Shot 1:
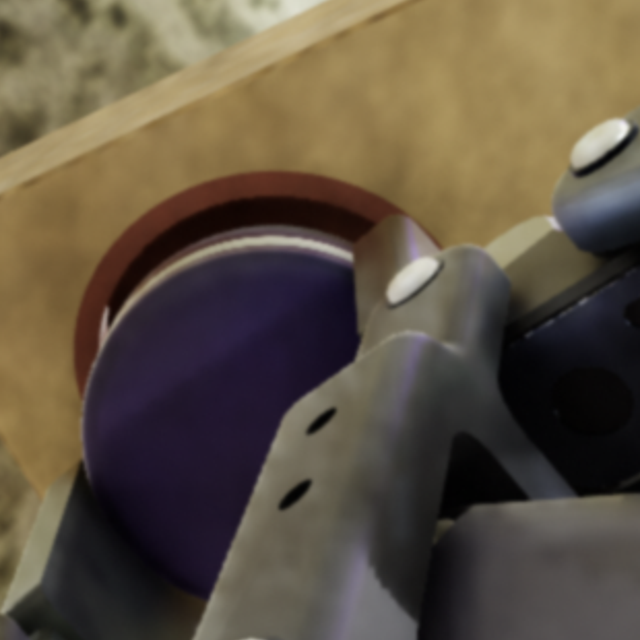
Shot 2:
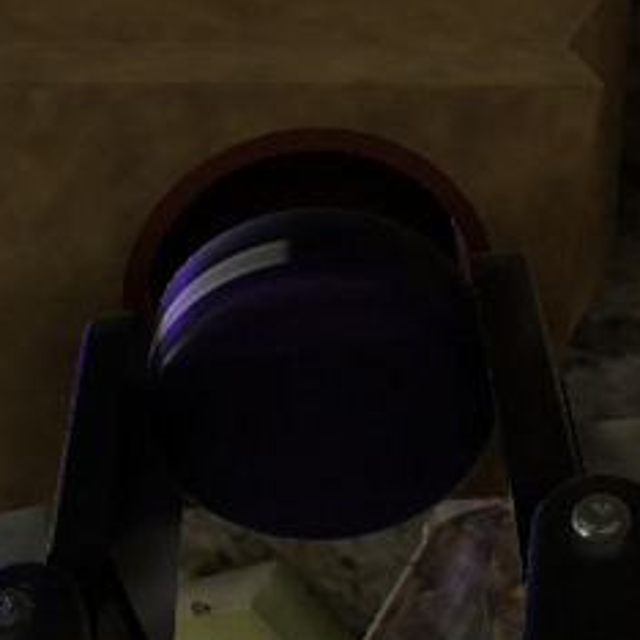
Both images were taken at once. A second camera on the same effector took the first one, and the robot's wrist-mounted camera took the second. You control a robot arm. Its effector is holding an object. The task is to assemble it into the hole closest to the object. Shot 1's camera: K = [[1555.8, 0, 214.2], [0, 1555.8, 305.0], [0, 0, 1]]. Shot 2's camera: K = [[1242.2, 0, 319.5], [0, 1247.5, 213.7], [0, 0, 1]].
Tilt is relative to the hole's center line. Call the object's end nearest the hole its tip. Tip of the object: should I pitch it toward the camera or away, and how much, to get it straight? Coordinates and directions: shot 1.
Toward, 10°
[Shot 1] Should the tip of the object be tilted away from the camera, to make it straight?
No
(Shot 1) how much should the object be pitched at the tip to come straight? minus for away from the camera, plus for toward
+10°
